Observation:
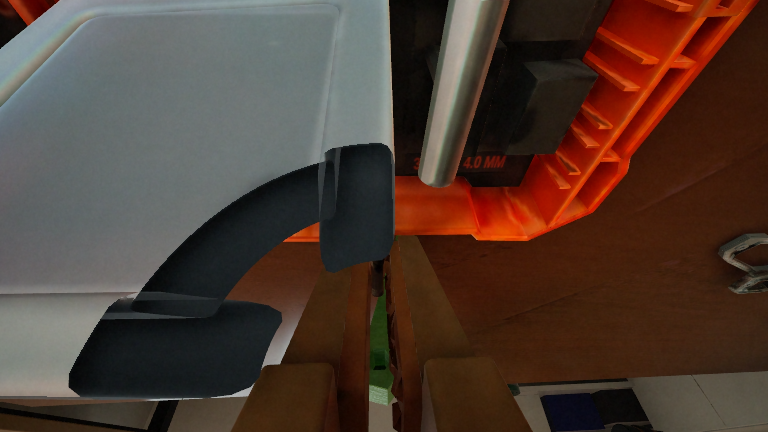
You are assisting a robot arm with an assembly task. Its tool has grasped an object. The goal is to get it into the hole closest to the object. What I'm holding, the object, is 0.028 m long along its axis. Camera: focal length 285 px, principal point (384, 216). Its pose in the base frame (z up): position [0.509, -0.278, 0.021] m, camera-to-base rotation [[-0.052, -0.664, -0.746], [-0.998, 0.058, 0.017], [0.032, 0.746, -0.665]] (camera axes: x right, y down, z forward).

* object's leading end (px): (377, 293)
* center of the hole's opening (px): (379, 358)
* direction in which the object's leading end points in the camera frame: [0.01, 0.92, 0.40]
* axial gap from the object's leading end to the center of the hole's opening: 19.2 mm
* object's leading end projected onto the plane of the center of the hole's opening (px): (379, 325)
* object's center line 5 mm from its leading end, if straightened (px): (377, 283)
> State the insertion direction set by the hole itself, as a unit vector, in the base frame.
[-1.00, 0.04, 0.00]
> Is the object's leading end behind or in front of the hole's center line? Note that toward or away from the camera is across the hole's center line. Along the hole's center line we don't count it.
behind
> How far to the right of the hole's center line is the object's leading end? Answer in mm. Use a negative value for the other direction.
0.7
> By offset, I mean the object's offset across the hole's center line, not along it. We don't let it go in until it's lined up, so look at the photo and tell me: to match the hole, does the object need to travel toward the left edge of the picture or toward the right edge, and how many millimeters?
Toward the left edge, 0.7 mm
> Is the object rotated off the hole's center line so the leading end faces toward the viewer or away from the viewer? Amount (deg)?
toward, 24 degrees
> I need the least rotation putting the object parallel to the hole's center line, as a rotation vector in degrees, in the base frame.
[-1, -25, 1]
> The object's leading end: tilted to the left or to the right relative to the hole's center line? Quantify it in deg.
left, 2 degrees
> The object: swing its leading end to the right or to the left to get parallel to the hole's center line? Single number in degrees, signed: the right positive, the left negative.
2
